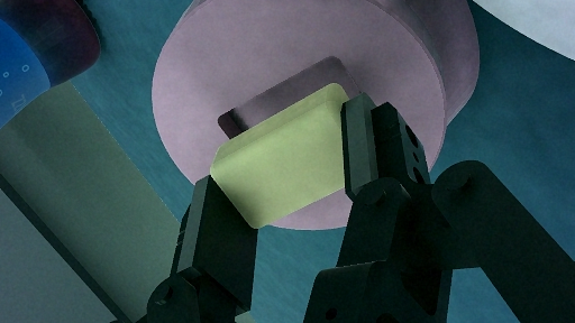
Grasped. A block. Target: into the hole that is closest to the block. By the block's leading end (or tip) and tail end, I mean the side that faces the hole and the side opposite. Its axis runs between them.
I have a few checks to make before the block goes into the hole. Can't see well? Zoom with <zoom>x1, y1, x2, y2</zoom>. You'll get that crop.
<zoom>140, 0, 430, 290</zoom>
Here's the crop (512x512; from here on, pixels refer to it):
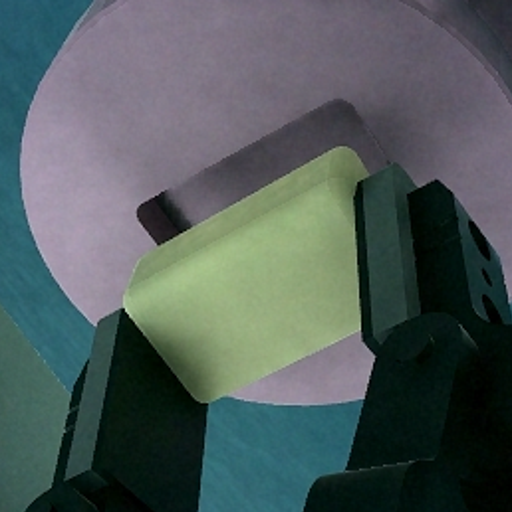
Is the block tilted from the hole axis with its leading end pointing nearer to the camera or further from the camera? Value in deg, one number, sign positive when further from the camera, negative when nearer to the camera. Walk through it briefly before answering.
Leading end at [276, 255]
10 mm back along its center line: [269, 287]
If it were straight, that would be at [269, 291]
The difference has a component of 3.9 px nearer to the camera
At about 5.02 px/mm, that's 3.9 / 5.02 = 0.8 mm
Its tail end leans asin(0.8 / 10) = 5° that way, so its leading end points further from the camera
=> 5
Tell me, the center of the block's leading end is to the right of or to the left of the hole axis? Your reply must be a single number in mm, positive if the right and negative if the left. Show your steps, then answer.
Leading end at [276, 255], hole at [274, 213]
Gap along the axis ≈ 14.5 mm
Pushed straight in, it lands at [286, 207]
Its miss has a component of 10.8 px to the right
Scale that way ≈ 5.73 px/mm
Offset = 10.8 / 5.73 = 1.9 mm
=> 1.9
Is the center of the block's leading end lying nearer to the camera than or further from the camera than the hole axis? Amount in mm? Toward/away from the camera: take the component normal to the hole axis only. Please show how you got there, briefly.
Leading end at [276, 255], hole at [274, 213]
Gap along the axis ≈ 14.5 mm
Pushed straight in, it lands at [286, 207]
Its miss has a component of 8.4 px nearer to the camera
Scale that way ≈ 4.76 px/mm
Offset = 8.4 / 4.76 = 1.8 mm
=> Nearer, 1.8 mm
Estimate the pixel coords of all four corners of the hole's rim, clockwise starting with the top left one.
[126, 211], [343, 93], [428, 215], [215, 316]
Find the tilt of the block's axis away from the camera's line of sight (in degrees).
31°
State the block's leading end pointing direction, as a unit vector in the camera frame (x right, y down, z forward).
[0.12, -0.53, 0.84]
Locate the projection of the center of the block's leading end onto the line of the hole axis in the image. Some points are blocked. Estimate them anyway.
[263, 261]
